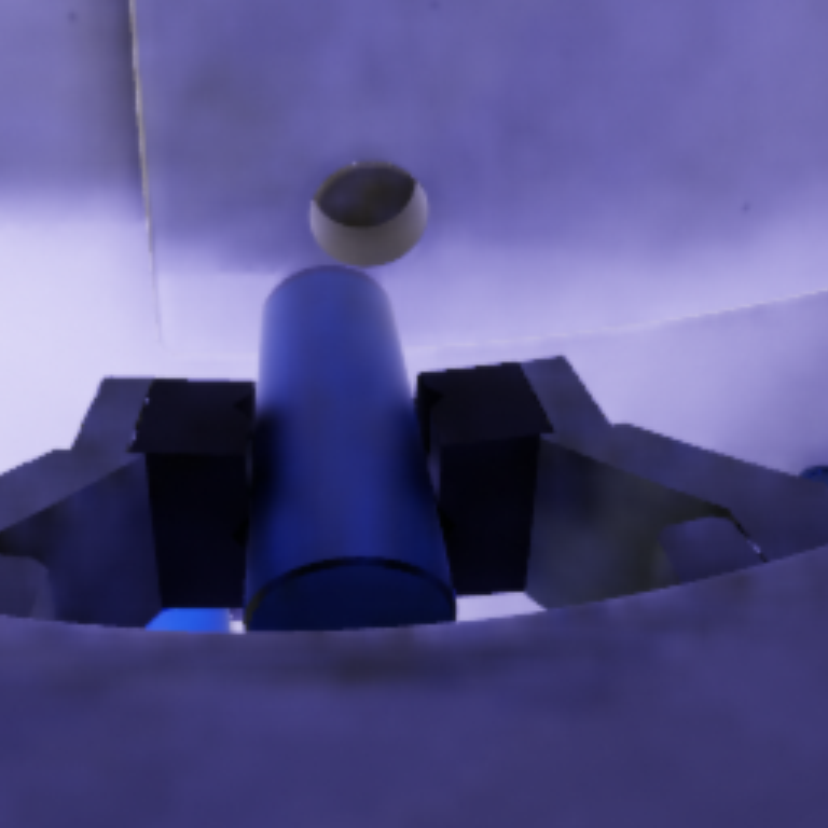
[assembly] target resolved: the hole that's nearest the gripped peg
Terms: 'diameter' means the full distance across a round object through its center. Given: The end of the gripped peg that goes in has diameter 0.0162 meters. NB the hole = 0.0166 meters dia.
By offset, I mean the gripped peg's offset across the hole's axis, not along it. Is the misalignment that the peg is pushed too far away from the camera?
Yes
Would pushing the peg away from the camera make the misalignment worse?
Yes
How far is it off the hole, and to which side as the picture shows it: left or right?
7.0 mm to the left
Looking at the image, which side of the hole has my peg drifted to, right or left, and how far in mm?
Left, 7.0 mm
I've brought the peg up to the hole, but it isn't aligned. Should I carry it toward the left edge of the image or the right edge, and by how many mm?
The right edge, 7.0 mm
